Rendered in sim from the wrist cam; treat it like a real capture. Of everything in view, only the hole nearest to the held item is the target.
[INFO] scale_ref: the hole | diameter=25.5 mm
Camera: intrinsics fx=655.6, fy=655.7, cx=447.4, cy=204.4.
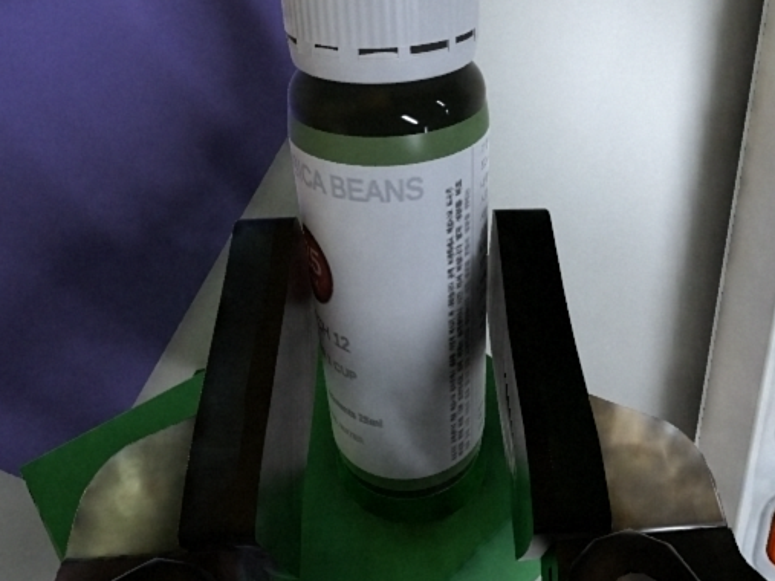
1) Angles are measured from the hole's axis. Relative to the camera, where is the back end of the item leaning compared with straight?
Away from the camera
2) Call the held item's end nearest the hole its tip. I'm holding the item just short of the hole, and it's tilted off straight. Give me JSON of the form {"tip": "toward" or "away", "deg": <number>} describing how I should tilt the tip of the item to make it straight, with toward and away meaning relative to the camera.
{"tip": "away", "deg": 2}
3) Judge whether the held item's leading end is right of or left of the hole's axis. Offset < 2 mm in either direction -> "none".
none
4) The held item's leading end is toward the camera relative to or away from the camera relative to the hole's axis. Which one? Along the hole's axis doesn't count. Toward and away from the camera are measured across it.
Toward
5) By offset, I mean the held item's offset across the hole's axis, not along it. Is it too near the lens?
Yes
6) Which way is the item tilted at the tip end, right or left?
Right
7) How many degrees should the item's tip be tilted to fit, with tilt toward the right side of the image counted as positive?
-5°
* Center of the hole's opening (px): (412, 453)
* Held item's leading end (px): (410, 443)
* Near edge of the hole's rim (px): (407, 523)
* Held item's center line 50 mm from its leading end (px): (393, 172)
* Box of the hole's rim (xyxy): [336, 395, 486, 523]
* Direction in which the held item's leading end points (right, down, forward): [0.02, 0.87, 0.50]
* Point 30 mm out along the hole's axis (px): (420, 321)
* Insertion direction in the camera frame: [-0.07, 0.84, 0.53]
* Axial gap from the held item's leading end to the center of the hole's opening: 4.7 mm
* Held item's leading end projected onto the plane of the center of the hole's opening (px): (409, 461)
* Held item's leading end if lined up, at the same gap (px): (413, 435)
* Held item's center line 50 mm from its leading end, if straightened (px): (426, 180)
